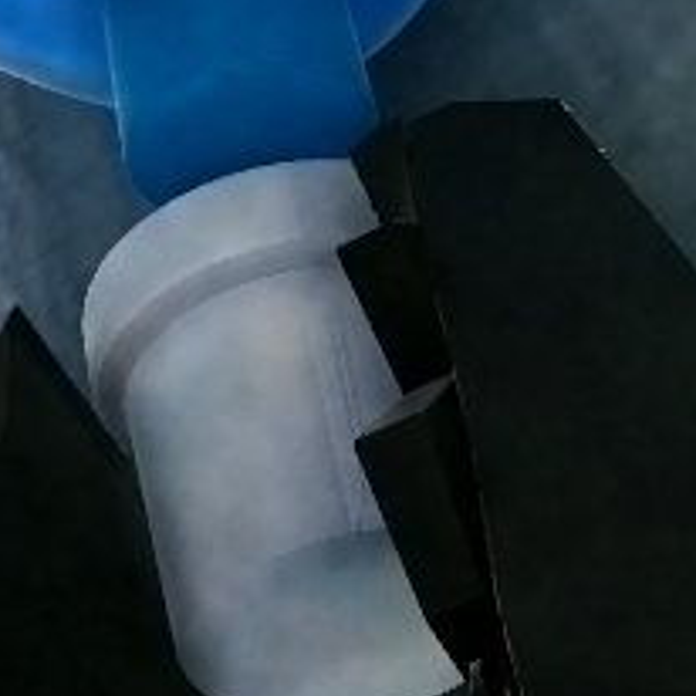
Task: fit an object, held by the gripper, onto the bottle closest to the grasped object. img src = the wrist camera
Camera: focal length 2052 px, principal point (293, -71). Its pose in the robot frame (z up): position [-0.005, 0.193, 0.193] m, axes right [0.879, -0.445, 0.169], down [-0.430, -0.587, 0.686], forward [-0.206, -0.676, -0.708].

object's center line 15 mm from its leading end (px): (332, 501)
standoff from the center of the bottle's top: 3 mm

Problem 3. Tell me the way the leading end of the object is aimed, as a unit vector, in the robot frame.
[-0.02, -0.02, -1.00]
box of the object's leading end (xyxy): [81, 154, 484, 414]

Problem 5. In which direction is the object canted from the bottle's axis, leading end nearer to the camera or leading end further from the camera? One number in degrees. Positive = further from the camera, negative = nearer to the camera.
1

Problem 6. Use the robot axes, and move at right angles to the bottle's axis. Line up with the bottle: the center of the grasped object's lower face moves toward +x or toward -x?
+x

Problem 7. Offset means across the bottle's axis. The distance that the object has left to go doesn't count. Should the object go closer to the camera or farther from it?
Closer

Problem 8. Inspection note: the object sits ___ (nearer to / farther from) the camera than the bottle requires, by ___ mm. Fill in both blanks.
Farther from, 10 mm
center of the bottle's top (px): (253, 149)
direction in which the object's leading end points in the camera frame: [-0.18, -0.67, 0.72]
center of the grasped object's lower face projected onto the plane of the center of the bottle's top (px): (277, 249)
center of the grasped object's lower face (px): (286, 292)

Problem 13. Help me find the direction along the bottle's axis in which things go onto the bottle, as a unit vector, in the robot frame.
[0.00, 0.00, -1.00]

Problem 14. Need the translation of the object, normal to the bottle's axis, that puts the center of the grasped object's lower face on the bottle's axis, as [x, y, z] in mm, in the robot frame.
[3.3, 9.7, 0.0]

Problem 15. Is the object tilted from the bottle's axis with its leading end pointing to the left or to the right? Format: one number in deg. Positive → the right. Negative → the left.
-1

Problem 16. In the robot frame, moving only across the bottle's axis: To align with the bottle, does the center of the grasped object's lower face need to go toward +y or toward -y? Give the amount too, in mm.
10 mm +y
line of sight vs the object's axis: 53°
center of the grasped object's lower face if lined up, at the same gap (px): (261, 192)
